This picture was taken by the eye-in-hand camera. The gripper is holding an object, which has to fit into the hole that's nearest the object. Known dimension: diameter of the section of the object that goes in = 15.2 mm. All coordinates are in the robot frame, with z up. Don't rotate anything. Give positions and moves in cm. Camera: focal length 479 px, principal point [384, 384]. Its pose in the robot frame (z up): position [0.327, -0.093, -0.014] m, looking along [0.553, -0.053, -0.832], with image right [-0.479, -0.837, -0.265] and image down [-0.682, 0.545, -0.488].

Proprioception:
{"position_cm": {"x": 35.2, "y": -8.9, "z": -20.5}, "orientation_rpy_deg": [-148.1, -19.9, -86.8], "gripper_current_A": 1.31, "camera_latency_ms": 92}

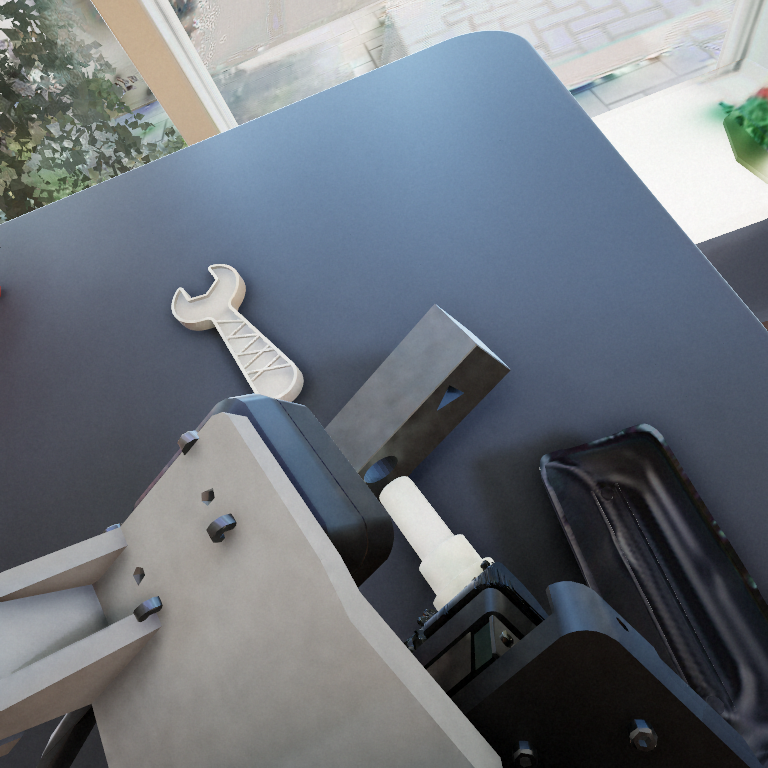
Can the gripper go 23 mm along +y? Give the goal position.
{"x": 35.2, "y": -6.6, "z": -20.5}
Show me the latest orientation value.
[-148.1, -19.9, -86.8]
